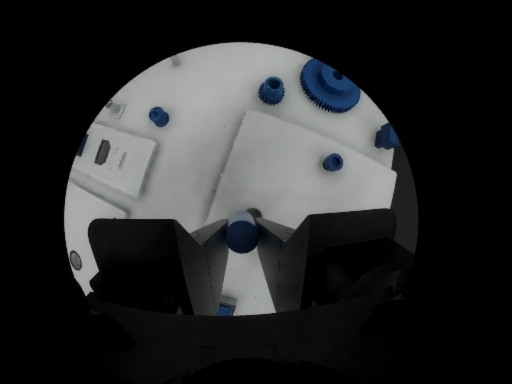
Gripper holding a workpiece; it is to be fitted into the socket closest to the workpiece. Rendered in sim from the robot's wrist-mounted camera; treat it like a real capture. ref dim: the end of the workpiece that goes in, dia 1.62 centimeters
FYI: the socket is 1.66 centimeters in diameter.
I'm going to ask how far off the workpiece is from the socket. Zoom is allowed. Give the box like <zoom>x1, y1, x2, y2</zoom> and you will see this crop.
<zoom>180, 180, 280, 280</zoom>
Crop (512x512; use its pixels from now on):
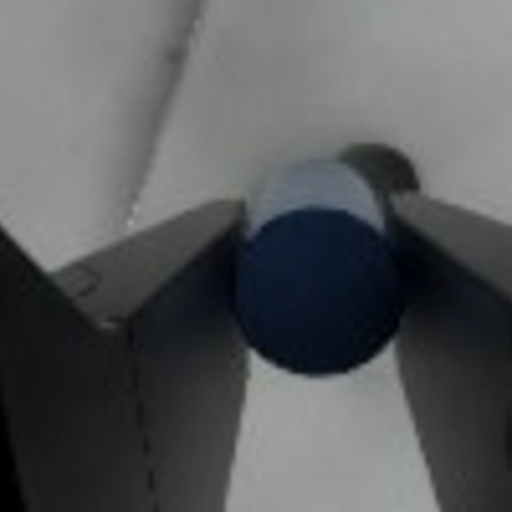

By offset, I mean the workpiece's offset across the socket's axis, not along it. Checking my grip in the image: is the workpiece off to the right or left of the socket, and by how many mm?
Left, 7.5 mm

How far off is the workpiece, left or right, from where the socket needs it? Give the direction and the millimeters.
7.5 mm left
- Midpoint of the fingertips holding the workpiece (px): (307, 244)
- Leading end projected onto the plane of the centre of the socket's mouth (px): (318, 212)
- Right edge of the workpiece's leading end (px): (376, 215)
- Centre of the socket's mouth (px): (370, 202)

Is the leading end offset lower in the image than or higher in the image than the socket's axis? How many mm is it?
Lower, 1.4 mm
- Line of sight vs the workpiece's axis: 8°
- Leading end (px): (318, 215)
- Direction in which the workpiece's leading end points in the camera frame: [-0.07, 0.01, 1.00]

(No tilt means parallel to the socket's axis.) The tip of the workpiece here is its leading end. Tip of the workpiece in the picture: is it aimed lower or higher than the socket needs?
higher

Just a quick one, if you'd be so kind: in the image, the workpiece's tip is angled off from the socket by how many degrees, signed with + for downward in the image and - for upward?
-2°
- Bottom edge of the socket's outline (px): (370, 261)
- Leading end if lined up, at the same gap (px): (371, 205)
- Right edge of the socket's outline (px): (429, 202)

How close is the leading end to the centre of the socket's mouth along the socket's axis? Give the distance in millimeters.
Can't tell exactly from nearly end-on: probably 0 to 6 mm. A look from the side would help.
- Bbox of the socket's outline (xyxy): [312, 144, 429, 260]
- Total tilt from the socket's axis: 2°
